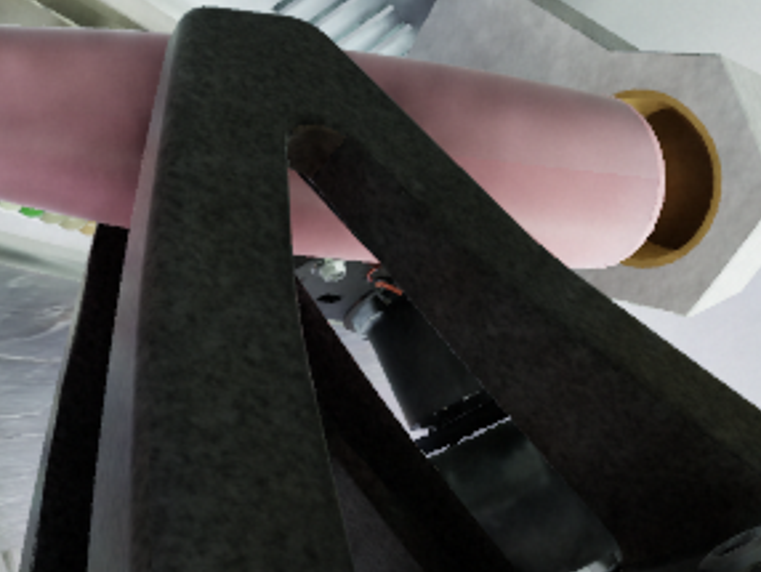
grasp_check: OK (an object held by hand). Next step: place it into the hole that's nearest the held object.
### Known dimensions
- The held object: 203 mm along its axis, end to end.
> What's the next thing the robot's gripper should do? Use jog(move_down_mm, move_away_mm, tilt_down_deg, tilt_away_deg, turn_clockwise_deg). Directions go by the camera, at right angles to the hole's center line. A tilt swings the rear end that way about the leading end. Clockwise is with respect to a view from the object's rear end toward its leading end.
jog(0.0, -0.1, 1, -11, 0)
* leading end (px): (600, 178)
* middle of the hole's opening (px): (639, 178)
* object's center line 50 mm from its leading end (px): (336, 169)
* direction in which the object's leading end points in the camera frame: [0.83, 0.08, 0.56]
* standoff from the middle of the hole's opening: 16.1 mm
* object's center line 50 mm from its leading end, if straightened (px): (390, 175)
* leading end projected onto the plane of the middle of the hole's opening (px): (639, 178)
